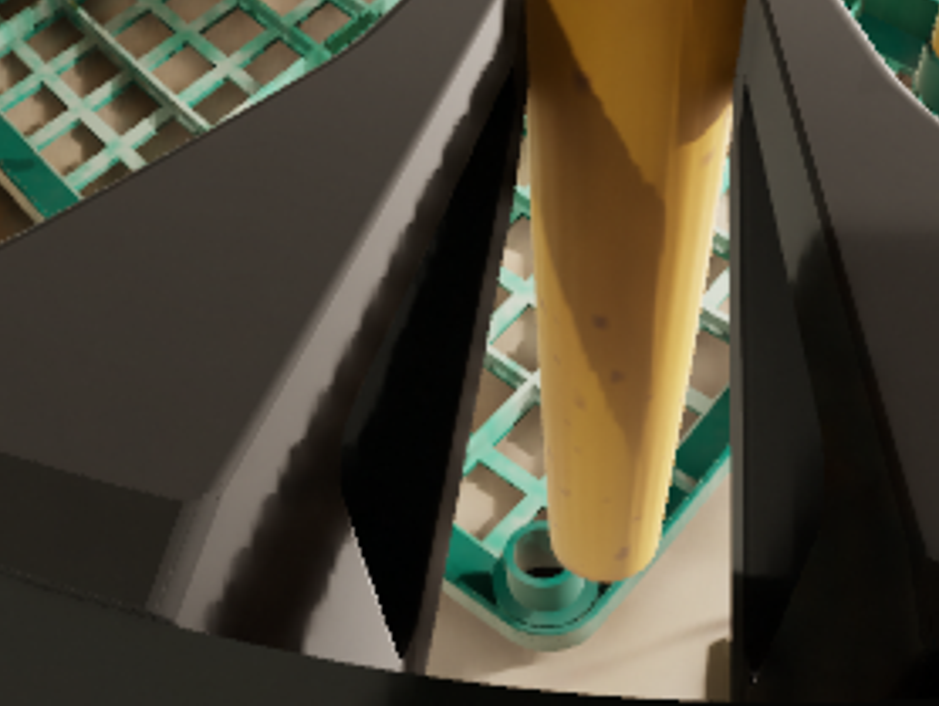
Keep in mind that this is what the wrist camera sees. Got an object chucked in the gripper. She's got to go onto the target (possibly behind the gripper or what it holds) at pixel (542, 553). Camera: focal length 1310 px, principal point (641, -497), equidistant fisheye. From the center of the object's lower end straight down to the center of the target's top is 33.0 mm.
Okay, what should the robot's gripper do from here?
Move the object 11.9 mm left and 6.3 mm farther from the camera. Then guide it straight on.
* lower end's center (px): (604, 535)
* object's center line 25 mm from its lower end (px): (606, 496)
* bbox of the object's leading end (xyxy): [550, 488, 658, 582]
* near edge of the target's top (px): (543, 587)
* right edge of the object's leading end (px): (658, 533)
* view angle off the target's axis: 17°
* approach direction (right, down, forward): [-0.03, 0.89, 0.46]
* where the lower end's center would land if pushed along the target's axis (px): (602, 579)
